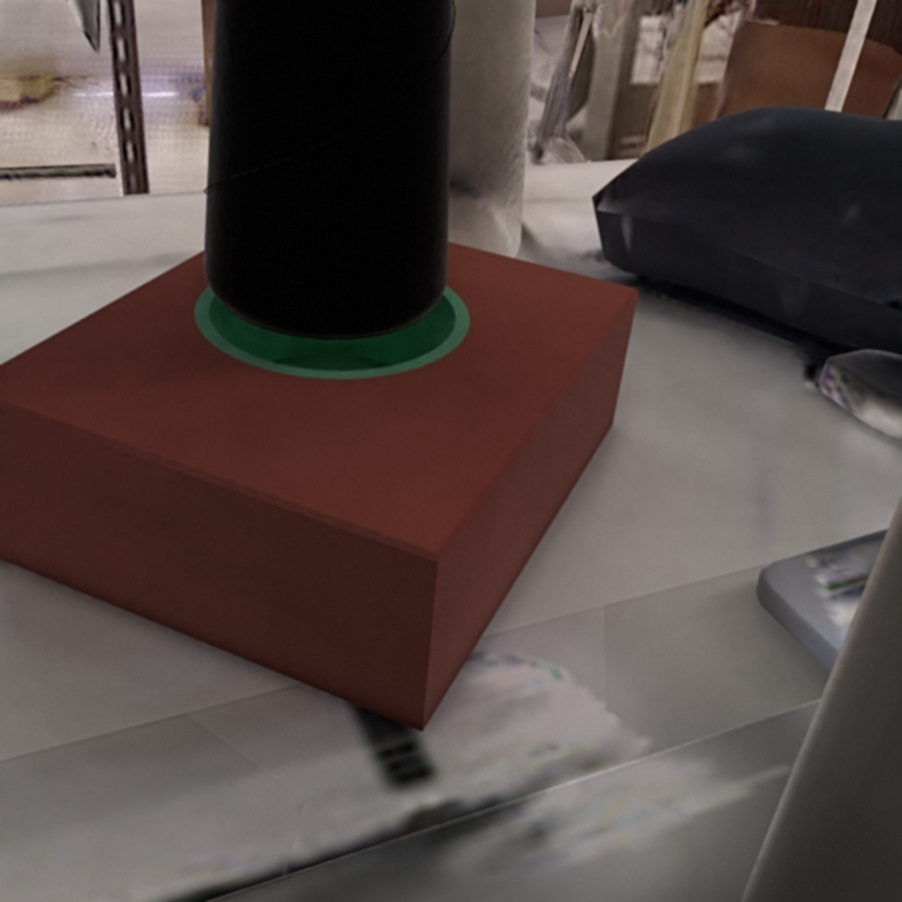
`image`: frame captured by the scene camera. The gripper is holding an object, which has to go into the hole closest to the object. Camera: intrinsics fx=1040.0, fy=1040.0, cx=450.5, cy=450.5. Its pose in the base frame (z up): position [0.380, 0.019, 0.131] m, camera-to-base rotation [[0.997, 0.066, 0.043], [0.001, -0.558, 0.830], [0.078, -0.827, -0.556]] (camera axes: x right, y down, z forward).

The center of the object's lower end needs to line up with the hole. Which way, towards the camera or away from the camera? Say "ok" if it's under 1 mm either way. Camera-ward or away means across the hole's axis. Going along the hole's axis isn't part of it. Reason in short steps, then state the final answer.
Leading end at [326, 290], hole at [333, 309]
Gap along the axis ≈ 3.0 mm
Pushed straight in, it lands at [326, 304]
Its miss has a component of 5.0 px away from the camera
Scale that way ≈ 2.31 px/mm
Offset = 5.0 / 2.31 = 2.2 mm
=> towards
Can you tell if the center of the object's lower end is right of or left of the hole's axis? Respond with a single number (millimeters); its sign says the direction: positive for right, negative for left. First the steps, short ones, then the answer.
Leading end at [326, 290], hole at [333, 309]
Gap along the axis ≈ 3.0 mm
Pushed straight in, it lands at [326, 304]
Its miss has a component of 7.4 px left
Scale that way ≈ 5.2 px/mm
Offset = 7.4 / 5.2 = 1.4 mm
=> -1.4
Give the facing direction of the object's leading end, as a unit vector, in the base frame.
[-0.02, 0.00, -1.00]
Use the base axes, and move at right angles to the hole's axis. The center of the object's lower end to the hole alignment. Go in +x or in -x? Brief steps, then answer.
Move right ≈ 1.4 mm, along [1.00, 0.09, 0.00]
Move away from the camera ≈ -2.2 mm, along [-0.09, 1.00, 0.00]
x: 1.4 × 1.0 + -2.2 × -0.09 = 1.6 mm
=> +x
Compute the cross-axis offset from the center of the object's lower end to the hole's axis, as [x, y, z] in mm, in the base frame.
[1.6, -2.0, 0.0]
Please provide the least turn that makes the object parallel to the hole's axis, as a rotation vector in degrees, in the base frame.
[0, -1, 0]
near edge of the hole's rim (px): [333, 371]
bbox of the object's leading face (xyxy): [211, 245, 438, 343]
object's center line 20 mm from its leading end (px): [329, 189]
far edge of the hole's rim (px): [334, 259]
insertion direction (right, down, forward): [-0.08, 0.83, 0.56]
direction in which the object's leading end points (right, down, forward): [-0.10, 0.83, 0.55]
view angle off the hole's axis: 64°
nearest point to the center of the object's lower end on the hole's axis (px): [333, 295]
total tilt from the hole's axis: 1°
